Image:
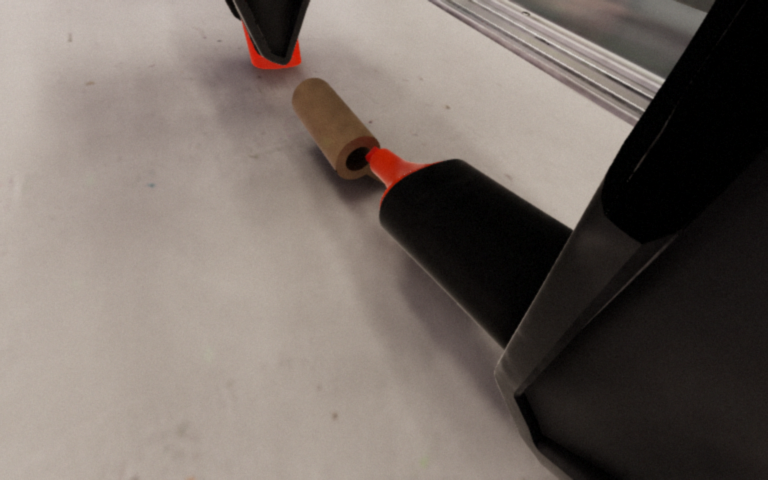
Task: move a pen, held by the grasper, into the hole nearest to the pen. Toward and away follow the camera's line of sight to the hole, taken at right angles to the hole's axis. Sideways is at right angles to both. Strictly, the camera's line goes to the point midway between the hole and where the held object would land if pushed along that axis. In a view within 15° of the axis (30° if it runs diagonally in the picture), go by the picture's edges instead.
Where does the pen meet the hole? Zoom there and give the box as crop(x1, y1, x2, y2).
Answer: crop(310, 100, 430, 220)
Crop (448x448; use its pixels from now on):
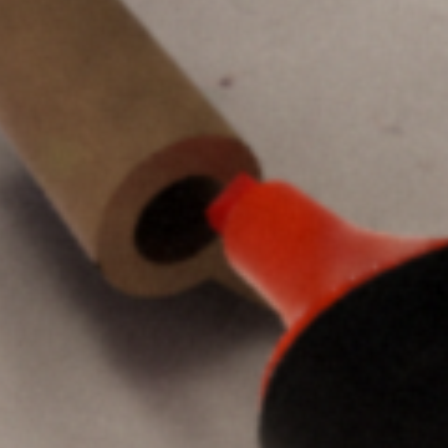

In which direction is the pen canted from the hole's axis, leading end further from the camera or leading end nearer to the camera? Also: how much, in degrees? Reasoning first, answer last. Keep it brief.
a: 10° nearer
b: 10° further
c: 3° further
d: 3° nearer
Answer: If it were straight, the pen would be seen about 49° from end-on
It's seen about 39° from end-on
Its rear end leans 49 - 39 = 10° nearer to the camera, so its leading end points further from the camera
Final answer: b

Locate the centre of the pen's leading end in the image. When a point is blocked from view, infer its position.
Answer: [222, 194]

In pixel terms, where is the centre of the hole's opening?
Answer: [183, 221]

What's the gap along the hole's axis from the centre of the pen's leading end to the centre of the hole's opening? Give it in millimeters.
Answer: 0.7 mm

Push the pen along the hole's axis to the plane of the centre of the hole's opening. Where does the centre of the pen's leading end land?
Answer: [218, 189]

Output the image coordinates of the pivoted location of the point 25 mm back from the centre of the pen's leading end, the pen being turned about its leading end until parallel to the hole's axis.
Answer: [394, 402]

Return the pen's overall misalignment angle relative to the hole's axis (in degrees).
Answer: 13°
